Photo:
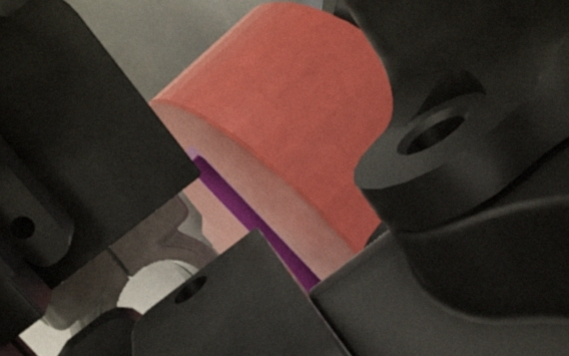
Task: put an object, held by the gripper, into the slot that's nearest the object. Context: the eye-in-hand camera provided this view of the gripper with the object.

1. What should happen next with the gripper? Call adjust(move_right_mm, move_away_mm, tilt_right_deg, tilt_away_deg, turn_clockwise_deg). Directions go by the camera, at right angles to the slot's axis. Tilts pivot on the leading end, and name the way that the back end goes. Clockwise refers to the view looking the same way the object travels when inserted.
adjust(5.7, 4.7, 0, 10, -14)

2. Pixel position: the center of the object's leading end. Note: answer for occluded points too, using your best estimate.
[218, 255]

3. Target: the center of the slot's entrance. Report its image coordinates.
[268, 239]

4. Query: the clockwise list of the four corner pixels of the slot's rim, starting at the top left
[198, 152], [356, 317], [329, 314], [187, 166]

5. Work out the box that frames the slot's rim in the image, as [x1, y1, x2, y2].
[187, 152, 356, 317]

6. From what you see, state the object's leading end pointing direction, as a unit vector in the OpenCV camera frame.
[0.66, -0.64, 0.39]

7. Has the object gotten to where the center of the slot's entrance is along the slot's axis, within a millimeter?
No

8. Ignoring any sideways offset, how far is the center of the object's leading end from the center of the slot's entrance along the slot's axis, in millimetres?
12.2 mm

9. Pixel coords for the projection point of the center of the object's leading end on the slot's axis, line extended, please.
[233, 274]

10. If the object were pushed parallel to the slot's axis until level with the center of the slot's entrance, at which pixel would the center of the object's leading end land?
[254, 218]
